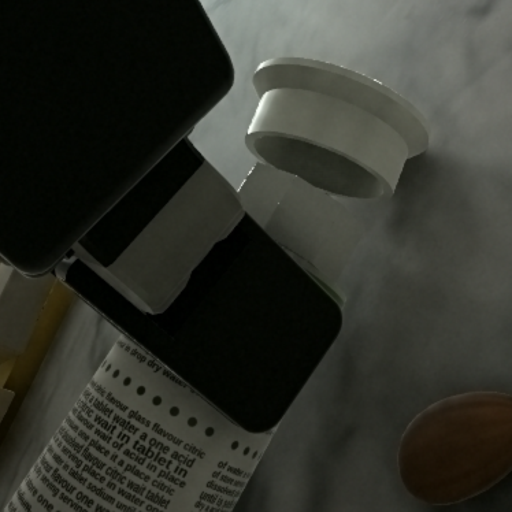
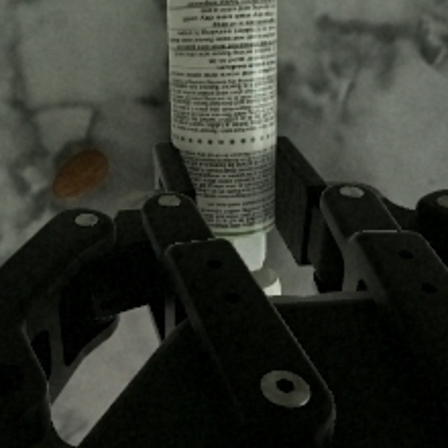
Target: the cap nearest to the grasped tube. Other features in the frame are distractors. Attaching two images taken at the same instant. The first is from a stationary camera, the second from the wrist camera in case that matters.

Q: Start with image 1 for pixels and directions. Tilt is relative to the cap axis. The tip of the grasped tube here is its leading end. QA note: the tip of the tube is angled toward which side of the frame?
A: Right
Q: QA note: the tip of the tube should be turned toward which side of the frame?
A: Left
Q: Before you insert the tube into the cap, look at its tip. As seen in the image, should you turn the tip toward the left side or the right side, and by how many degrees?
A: The left side, 10 degrees
